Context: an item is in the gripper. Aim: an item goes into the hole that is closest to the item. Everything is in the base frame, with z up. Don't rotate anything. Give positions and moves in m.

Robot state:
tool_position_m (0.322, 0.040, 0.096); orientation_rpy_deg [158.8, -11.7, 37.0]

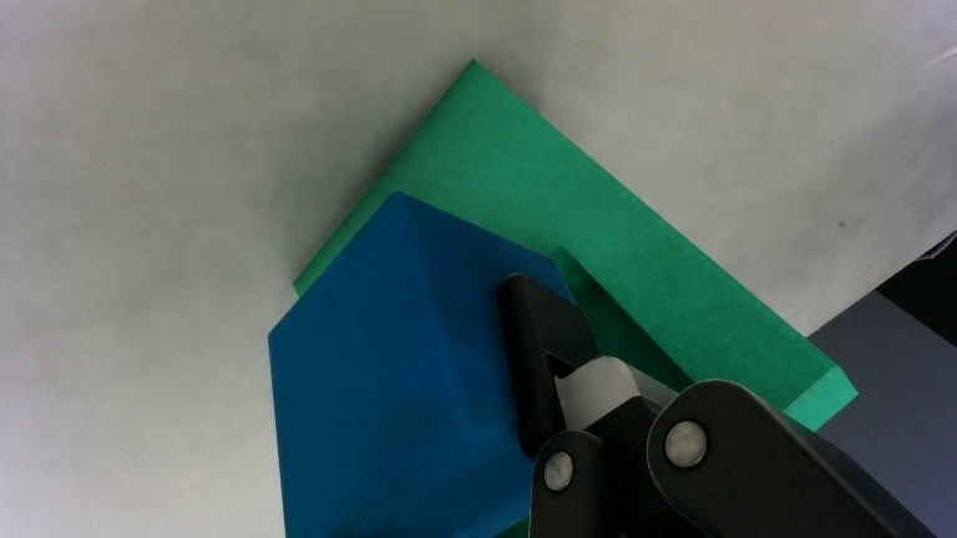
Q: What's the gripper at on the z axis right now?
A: 0.096

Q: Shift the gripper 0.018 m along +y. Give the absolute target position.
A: (0.322, 0.058, 0.096)
